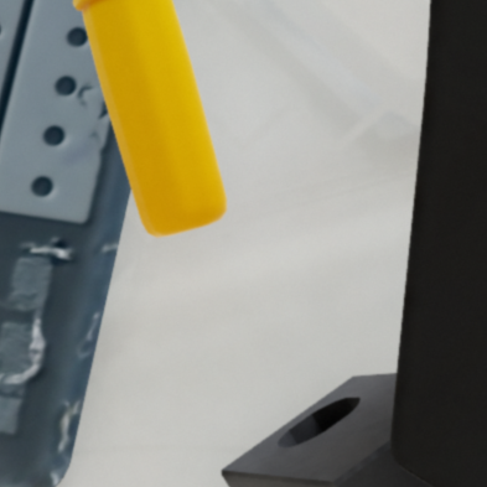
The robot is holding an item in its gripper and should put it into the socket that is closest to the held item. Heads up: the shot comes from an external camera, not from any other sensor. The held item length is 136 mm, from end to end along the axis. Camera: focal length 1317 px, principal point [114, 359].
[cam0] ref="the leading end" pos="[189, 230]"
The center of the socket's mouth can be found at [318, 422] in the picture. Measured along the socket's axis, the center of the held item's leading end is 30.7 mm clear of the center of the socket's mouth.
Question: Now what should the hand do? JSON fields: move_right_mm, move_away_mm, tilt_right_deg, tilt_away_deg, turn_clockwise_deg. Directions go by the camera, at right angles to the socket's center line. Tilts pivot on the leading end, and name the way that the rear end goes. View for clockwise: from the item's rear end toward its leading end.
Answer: {"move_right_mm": 1.2, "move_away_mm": 2.6, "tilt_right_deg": -16, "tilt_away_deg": -4, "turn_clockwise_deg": 0}
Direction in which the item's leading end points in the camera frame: [0.28, 0.96, 0.07]
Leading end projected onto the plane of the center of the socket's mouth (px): [312, 430]
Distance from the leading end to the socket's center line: 2.9 mm
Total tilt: 16 deg
